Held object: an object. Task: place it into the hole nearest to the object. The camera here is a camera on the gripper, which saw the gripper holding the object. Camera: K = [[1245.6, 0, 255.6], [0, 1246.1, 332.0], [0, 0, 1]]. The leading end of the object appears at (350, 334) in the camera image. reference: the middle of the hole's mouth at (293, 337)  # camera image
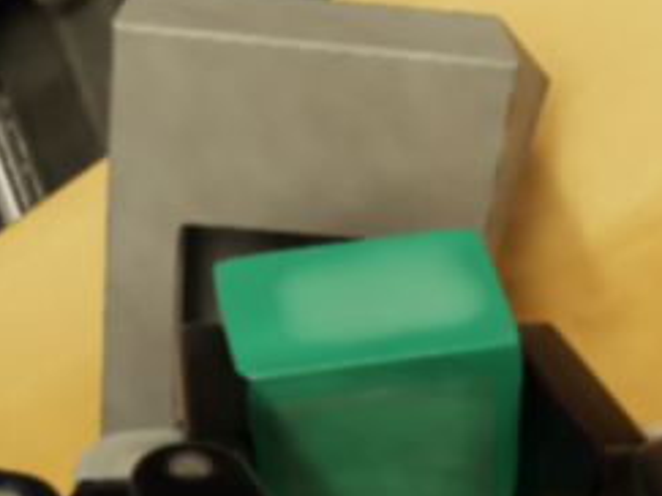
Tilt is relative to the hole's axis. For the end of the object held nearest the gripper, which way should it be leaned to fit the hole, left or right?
left
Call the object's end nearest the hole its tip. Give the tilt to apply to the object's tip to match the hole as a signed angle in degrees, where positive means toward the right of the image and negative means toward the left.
+7.1°
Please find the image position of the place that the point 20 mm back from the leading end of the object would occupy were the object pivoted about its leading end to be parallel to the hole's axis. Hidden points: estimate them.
(352, 409)
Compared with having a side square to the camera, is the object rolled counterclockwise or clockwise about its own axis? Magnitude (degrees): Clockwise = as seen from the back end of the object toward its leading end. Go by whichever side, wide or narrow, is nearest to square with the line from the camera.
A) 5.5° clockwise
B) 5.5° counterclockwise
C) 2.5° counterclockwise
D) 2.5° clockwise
A
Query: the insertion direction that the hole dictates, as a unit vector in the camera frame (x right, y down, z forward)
[0.05, -0.47, 0.88]
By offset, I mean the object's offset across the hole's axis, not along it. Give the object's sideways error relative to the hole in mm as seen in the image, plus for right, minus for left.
+8.4 mm
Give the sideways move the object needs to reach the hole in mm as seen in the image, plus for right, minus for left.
-8.4 mm
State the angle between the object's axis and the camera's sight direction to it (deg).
42.1°
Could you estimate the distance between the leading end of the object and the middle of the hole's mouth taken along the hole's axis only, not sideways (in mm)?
21.2 mm
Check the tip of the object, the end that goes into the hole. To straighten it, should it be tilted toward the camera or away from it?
Away from it
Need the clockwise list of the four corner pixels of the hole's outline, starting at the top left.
(178, 220), (432, 245), (399, 445), (166, 421)
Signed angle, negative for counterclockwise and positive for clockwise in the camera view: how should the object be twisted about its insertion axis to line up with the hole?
10.5°
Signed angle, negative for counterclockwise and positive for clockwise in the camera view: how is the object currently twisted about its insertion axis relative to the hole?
-10.5°
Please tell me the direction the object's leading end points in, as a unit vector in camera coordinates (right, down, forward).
[-0.07, -0.66, 0.75]
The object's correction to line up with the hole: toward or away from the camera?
Away
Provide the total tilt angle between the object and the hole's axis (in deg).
14.7°
